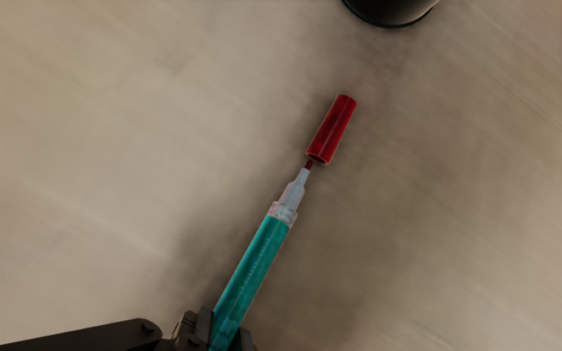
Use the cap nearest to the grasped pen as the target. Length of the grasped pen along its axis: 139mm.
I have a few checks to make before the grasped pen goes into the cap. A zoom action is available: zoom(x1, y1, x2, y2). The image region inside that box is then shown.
zoom(270, 110, 370, 210)
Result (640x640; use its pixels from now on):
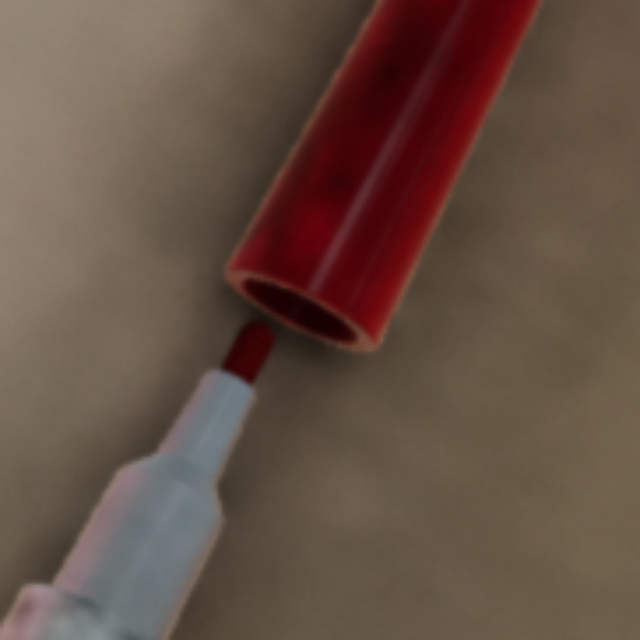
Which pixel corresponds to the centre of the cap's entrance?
[299, 311]
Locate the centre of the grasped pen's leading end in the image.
[263, 325]
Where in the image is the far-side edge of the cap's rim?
[293, 322]
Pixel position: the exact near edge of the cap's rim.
[306, 298]
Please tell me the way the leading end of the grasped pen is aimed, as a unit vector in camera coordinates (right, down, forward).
[0.46, -0.82, 0.33]
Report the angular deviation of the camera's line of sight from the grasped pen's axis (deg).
66
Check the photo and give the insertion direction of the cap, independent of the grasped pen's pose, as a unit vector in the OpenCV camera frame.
[0.47, -0.88, 0.12]
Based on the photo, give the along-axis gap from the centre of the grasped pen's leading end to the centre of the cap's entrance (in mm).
3.6
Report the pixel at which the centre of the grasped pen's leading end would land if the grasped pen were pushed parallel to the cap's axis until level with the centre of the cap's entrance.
[281, 292]
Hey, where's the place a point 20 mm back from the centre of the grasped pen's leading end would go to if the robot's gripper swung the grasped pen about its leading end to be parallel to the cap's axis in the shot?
[167, 508]
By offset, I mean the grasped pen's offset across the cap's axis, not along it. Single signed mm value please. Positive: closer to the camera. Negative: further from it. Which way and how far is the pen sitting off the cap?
3.6
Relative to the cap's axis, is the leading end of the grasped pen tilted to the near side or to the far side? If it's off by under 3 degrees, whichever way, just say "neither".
Far side
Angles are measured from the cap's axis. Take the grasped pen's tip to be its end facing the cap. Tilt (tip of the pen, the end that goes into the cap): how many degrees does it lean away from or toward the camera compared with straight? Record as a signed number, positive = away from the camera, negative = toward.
12°
